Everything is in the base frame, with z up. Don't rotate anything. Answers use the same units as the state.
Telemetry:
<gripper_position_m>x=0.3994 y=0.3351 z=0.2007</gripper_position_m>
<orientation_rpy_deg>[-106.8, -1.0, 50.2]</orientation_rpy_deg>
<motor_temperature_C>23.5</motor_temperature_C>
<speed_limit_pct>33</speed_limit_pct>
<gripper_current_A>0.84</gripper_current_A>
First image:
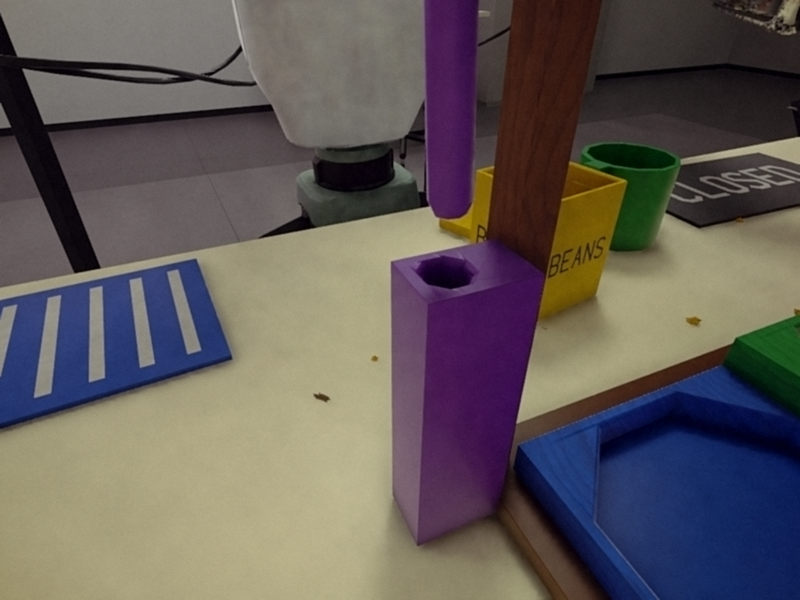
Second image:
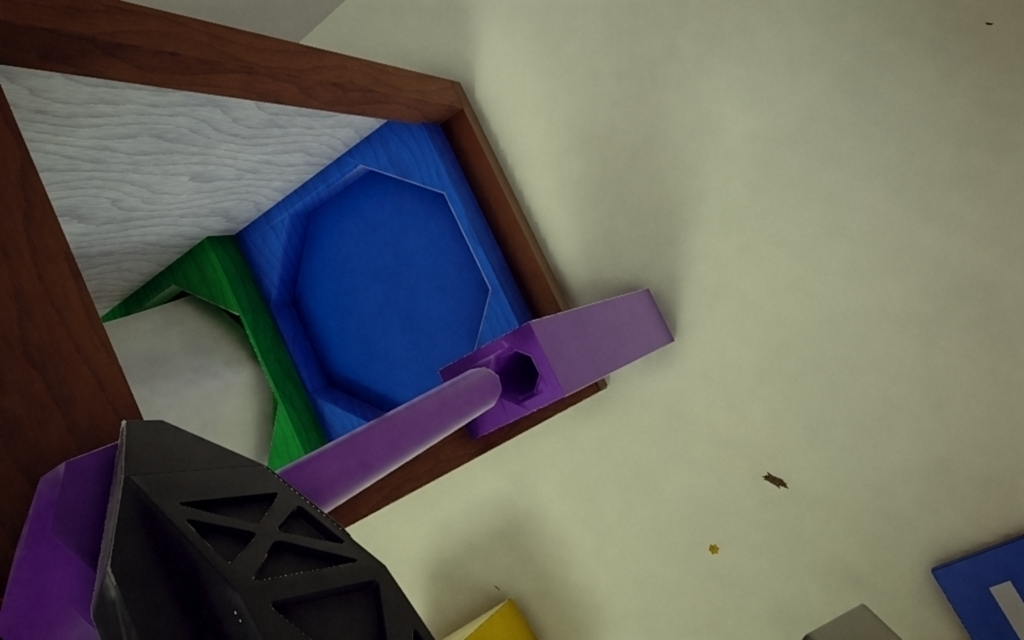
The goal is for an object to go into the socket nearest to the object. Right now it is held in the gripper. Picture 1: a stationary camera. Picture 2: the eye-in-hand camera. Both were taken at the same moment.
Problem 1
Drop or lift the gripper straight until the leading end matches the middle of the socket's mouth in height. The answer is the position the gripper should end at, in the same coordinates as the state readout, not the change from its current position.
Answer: x=0.3994 y=0.3351 z=0.1864
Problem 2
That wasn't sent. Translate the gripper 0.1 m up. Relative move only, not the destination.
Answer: x=0.0000 y=0.0000 z=0.1000
